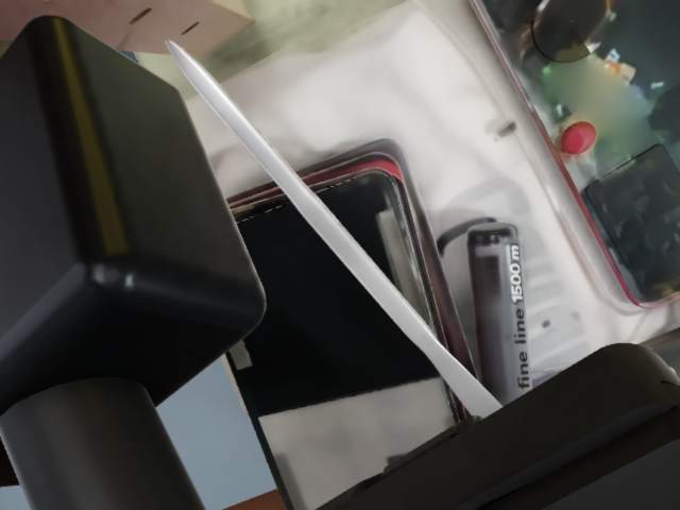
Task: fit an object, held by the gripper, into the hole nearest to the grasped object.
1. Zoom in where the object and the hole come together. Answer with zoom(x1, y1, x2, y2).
zoom(110, 0, 270, 160)
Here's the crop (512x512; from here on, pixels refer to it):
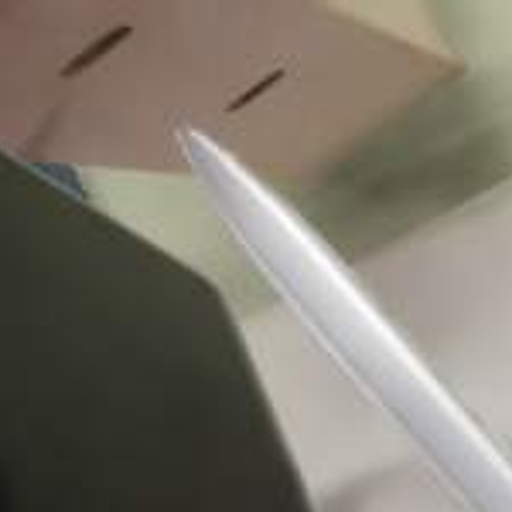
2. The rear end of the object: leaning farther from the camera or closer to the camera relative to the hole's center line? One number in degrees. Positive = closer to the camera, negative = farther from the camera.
2
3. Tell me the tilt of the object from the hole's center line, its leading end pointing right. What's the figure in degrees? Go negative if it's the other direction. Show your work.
Leading end at (178,124)
30 mm back along its center line: (453,441)
If it were straight, that would be at (413,471)
The difference has a component of 49.9 px right
At about 12.87 px/mm, that's 49.9 / 12.87 = 3.9 mm
Its rear end leans asin(3.9 / 30) = 7° that way, so its leading end points left
So: -7
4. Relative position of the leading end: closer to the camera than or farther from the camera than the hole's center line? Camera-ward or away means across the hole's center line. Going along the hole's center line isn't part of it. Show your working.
Leading end at (178,124), hole at (95,51)
Gap along the axis ≈ 7.9 mm
Pushed straight in, it lands at (112,27)
Its miss has a component of 11.2 px closer to the camera
Scale that way ≈ 4.23 px/mm
Offset = 11.2 / 4.23 = 2.6 mm
So: Closer
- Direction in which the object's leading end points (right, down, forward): [-0.64, -0.74, -0.21]
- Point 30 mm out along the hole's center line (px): (333,400)
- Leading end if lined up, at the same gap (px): (160,146)
